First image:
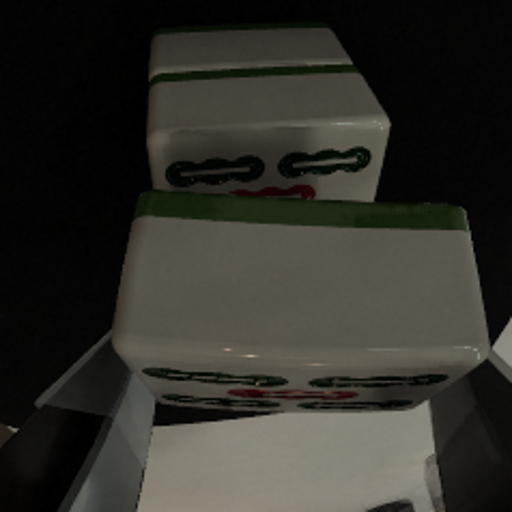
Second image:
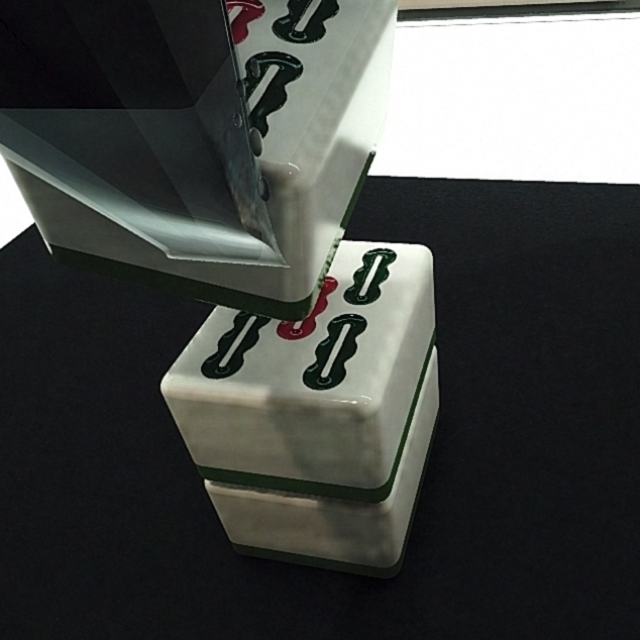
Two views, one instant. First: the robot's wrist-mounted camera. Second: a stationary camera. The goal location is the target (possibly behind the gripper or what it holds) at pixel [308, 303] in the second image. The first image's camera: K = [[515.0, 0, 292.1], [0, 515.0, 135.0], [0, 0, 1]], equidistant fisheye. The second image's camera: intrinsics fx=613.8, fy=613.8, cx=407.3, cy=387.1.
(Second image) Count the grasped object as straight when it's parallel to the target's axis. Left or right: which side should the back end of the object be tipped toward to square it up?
Left
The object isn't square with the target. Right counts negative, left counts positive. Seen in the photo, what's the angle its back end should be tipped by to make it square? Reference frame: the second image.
6°
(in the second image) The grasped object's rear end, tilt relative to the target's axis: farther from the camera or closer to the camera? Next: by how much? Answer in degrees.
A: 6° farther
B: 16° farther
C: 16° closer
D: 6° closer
C
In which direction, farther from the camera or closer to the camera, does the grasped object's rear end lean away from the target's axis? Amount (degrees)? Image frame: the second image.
16° closer
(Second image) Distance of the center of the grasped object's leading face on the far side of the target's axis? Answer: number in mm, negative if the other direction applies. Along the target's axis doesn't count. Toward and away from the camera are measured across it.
2.9
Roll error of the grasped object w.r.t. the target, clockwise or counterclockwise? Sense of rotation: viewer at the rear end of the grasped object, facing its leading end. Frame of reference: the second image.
Counterclockwise
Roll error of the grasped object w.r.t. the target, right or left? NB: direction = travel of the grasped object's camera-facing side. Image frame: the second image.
Right
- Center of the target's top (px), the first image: (272, 198)
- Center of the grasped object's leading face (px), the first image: (296, 254)
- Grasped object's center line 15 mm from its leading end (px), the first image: (295, 348)
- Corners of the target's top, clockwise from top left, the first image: (149, 134), (397, 121), (365, 243), (164, 262)
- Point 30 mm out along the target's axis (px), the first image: (309, 333)
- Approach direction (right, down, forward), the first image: [-0.21, -0.59, 0.78]
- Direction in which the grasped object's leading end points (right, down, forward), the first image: [0.01, -0.76, 0.65]
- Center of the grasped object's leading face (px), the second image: (240, 187)
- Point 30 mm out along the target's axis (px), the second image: (268, 112)
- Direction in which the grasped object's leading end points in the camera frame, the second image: [-0.12, 0.54, 0.83]
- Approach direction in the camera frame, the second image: [0.06, 0.73, 0.68]
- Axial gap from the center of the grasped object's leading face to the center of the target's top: 19.7 mm
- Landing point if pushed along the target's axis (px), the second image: (270, 301)
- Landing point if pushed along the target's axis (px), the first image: (273, 171)
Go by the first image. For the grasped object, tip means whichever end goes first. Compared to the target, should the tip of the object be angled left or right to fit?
Left.
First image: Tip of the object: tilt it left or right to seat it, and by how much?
Left by 14°
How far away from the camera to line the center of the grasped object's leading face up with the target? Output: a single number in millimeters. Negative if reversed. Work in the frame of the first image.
6.4
